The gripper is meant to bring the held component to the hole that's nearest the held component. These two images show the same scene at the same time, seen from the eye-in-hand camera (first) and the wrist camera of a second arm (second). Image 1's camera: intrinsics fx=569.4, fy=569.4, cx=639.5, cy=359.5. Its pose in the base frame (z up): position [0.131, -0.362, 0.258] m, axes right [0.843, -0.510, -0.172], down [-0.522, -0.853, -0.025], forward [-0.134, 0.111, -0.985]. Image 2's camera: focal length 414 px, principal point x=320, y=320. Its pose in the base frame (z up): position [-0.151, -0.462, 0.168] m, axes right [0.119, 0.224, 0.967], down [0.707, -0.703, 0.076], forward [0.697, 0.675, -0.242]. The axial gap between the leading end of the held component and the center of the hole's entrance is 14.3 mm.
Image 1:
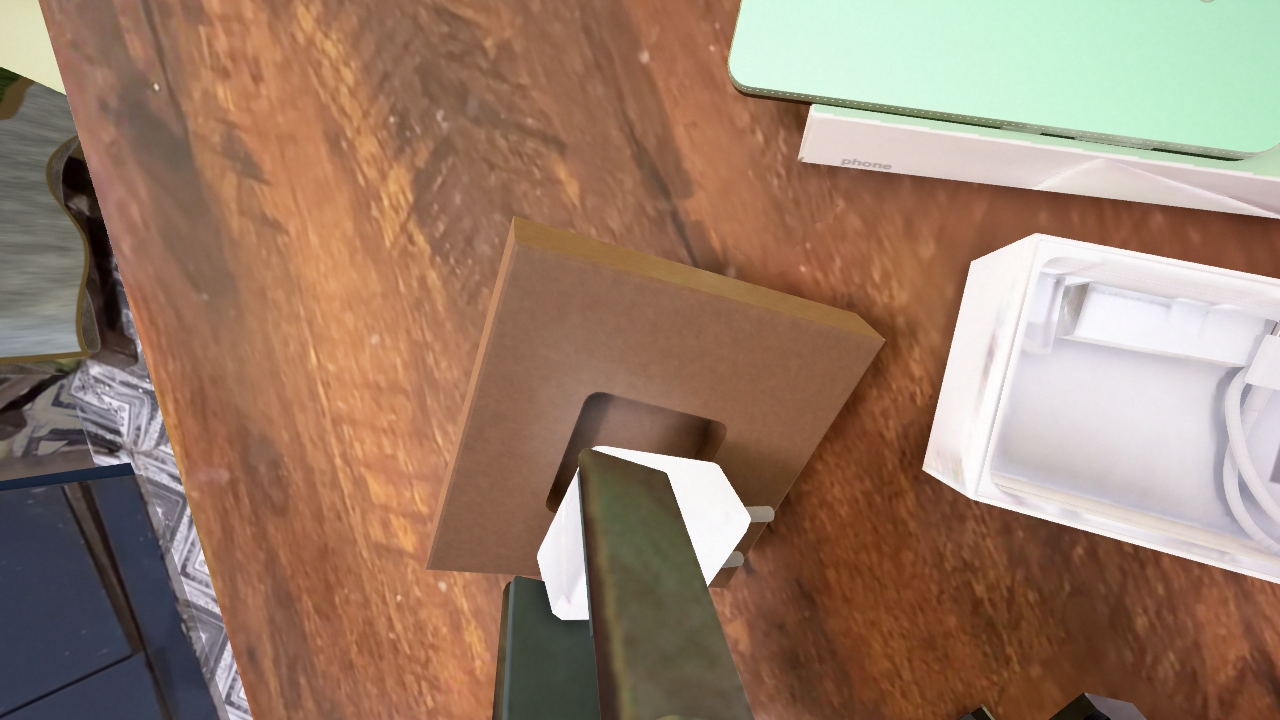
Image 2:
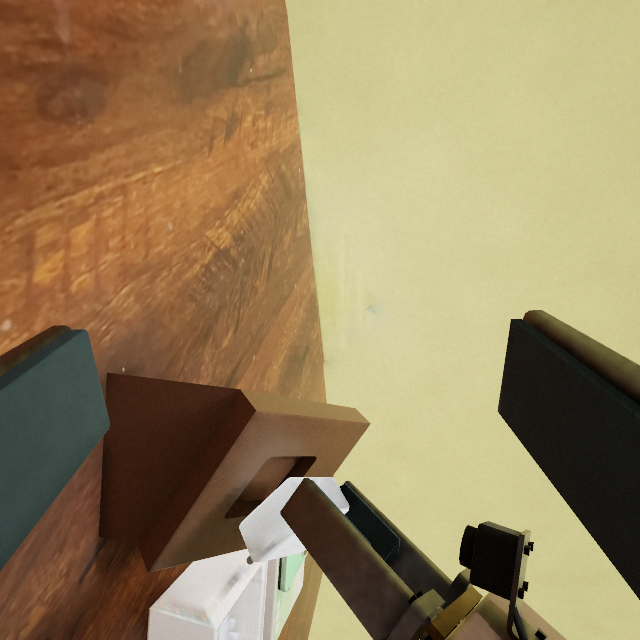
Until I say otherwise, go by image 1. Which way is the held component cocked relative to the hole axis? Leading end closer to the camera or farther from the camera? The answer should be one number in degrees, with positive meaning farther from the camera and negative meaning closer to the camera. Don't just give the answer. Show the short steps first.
Leading end at x=627, y=507
10 mm back along its center line: x=639, y=536
If it were straight, that would be at x=634, y=535
The difference has a component of 2.2 px farther from the camera
At about 2.46 px/mm, that's 2.2 / 2.46 = 0.9 mm
Its tail end leans asin(0.9 / 10) = 5° that way, so its leading end points closer to the camera
Answer: -5
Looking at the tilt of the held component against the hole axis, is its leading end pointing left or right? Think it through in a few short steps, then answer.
Leading end at x=627, y=507
10 mm back along its center line: x=639, y=536
If it were straight, that would be at x=634, y=535
The difference has a component of 4.4 px right
At about 3.77 px/mm, that's 4.4 / 3.77 = 1.2 mm
Its tail end leans asin(1.2 / 10) = 7° that way, so its leading end points left
Answer: left
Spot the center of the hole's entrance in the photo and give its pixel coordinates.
x=636, y=468
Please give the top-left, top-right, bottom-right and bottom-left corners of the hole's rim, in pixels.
x=588, y=390, x=735, y=417, x=674, y=530, x=539, y=517
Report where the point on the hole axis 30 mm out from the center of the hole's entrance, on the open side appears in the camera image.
x=658, y=548
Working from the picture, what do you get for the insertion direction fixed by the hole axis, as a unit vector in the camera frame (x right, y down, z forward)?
[-0.20, -0.53, 0.82]
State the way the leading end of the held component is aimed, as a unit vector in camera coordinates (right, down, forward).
[-0.32, -0.57, 0.75]
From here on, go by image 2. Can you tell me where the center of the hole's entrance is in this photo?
x=273, y=486
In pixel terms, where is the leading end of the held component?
x=287, y=499
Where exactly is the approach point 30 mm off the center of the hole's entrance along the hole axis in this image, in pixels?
x=301, y=527
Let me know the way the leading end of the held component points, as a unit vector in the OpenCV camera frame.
[-0.50, -0.62, 0.60]
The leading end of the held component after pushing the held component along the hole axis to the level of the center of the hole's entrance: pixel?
x=274, y=480
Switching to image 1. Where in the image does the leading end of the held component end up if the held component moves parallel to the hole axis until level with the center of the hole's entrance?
x=619, y=472
